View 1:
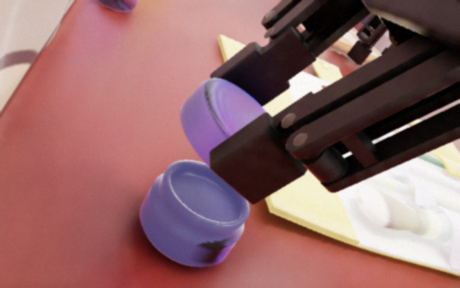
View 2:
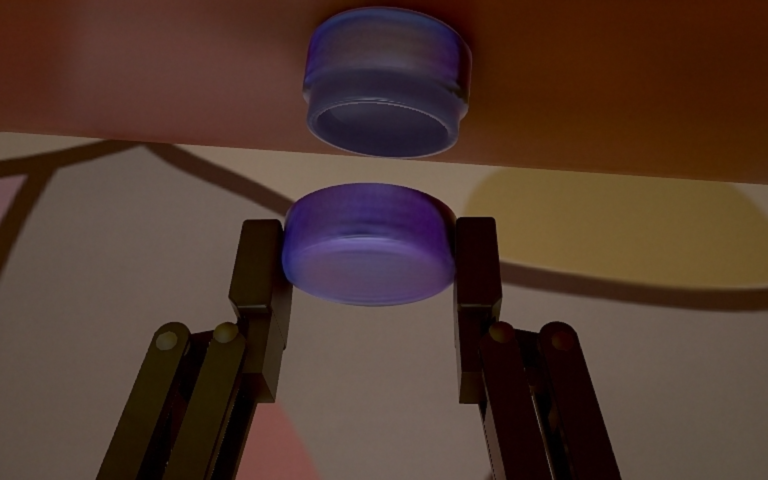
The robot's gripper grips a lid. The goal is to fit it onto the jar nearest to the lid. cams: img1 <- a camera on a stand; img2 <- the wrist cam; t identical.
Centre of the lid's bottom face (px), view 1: (224, 141)
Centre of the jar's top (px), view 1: (208, 191)
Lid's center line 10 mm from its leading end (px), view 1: (246, 121)
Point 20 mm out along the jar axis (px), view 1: (236, 145)
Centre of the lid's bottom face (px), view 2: (371, 228)
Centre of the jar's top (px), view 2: (381, 132)
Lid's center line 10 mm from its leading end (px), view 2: (370, 272)
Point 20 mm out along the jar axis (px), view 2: (372, 226)
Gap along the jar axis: 19.4 mm
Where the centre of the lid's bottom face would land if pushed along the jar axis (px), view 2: (380, 138)
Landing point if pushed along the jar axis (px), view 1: (198, 186)

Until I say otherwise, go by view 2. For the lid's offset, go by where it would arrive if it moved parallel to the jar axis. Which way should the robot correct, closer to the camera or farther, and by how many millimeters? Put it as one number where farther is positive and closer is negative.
-3.7 mm

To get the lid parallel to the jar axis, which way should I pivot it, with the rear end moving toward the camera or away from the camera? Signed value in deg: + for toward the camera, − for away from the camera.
-14

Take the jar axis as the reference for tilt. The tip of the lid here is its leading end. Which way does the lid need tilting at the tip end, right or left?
Right
